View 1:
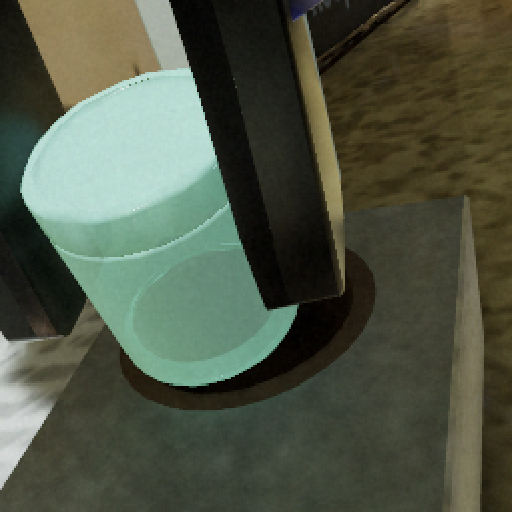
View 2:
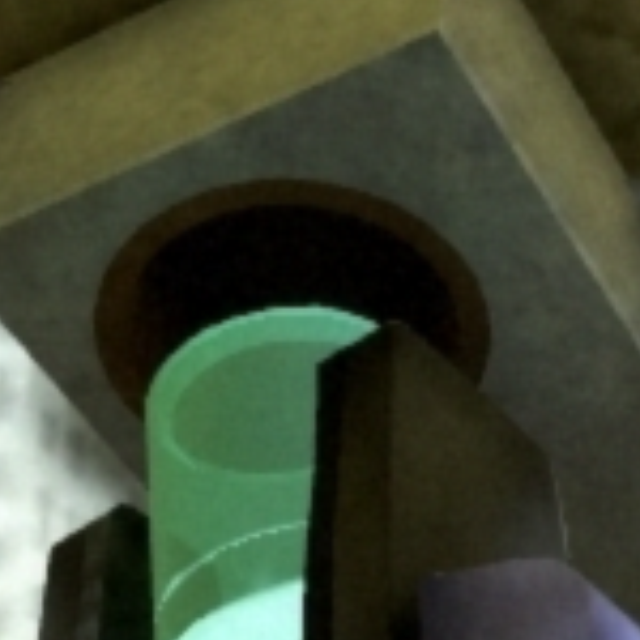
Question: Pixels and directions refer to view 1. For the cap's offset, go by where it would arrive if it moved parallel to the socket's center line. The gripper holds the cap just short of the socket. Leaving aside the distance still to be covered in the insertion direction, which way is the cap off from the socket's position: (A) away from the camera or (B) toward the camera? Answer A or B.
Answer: B
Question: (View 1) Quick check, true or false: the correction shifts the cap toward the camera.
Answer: False
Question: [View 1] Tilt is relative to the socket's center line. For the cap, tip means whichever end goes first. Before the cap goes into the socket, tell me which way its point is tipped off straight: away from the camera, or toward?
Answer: Away
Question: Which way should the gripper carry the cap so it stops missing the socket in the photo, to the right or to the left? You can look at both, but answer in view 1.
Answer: It should carry it to the right.
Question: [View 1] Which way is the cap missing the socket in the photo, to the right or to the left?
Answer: It's missing it to the left.
